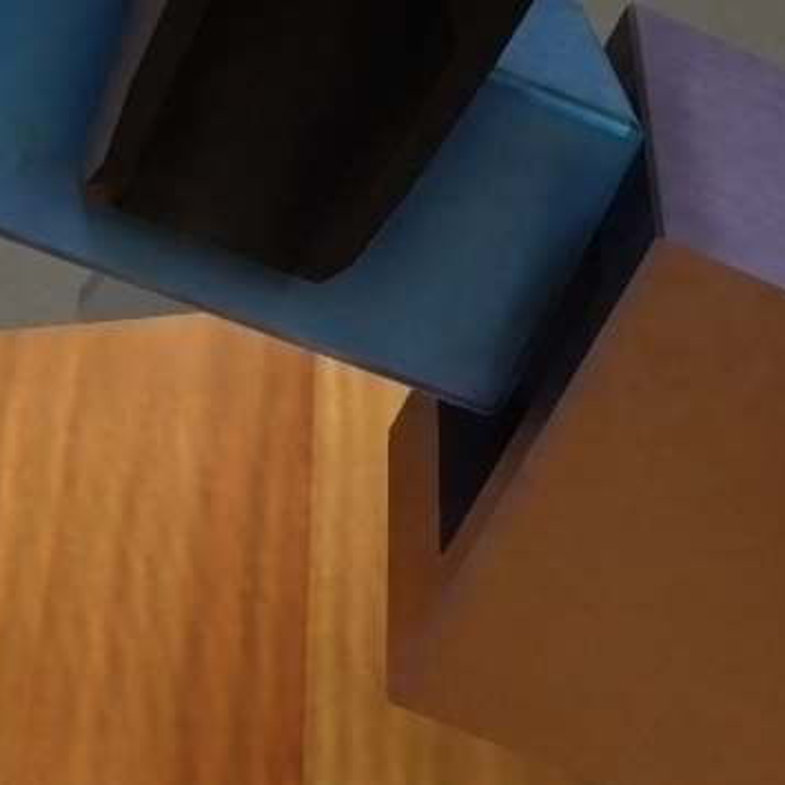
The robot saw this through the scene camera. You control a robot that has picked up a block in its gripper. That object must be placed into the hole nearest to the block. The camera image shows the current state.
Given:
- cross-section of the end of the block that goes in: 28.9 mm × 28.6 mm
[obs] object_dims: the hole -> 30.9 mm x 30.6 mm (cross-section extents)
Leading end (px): (547, 211)
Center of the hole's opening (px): (515, 332)
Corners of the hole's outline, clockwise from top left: (588, 110), (605, 279), (440, 560), (437, 378)
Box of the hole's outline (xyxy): [437, 110, 605, 560]
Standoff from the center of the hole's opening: 2.7 mm
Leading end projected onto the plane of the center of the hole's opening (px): (575, 222)

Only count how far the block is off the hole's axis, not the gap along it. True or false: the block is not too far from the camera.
True

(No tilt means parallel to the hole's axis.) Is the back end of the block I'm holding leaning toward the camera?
Yes.

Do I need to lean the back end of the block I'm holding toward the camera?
No.

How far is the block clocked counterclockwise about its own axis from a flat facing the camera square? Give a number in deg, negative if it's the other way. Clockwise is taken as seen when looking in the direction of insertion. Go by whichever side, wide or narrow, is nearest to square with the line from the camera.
-18

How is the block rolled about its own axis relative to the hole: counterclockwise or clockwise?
Counterclockwise

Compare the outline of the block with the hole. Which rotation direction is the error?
Counterclockwise
